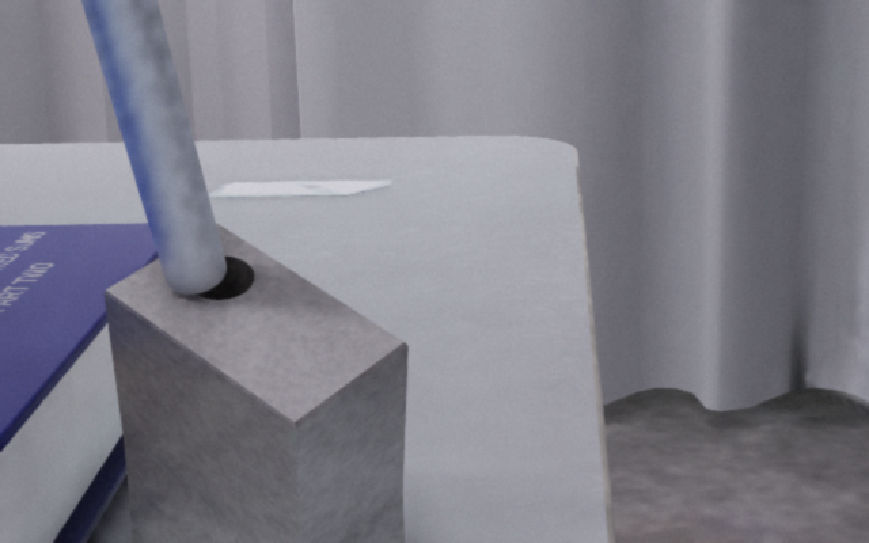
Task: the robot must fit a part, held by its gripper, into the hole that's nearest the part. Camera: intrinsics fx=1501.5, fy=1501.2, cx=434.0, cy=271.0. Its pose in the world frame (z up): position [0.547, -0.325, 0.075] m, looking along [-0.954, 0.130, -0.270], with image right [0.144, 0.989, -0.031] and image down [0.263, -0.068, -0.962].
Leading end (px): [197, 275]

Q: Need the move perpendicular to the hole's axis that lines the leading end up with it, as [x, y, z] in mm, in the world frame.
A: [-0.5, 3.8, 0.2]
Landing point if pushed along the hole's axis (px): [197, 281]
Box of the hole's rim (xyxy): [186, 256, 254, 299]
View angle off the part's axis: 50°

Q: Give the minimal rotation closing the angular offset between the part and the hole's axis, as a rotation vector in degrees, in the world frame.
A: [-8, 0, 4]

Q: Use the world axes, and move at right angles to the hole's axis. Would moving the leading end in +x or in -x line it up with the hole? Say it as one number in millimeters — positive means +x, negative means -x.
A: 0

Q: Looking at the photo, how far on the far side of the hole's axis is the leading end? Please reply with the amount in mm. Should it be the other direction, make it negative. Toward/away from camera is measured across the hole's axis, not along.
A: 0

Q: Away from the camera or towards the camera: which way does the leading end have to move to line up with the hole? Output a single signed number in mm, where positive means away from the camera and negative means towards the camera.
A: 0
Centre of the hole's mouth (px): [220, 277]
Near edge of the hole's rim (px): [222, 299]
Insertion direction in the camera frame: [-0.04, 0.77, 0.64]

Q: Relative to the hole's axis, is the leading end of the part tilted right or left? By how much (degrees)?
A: Right, 8°

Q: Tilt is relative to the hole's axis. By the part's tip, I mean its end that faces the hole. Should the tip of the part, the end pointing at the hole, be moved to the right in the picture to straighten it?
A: No
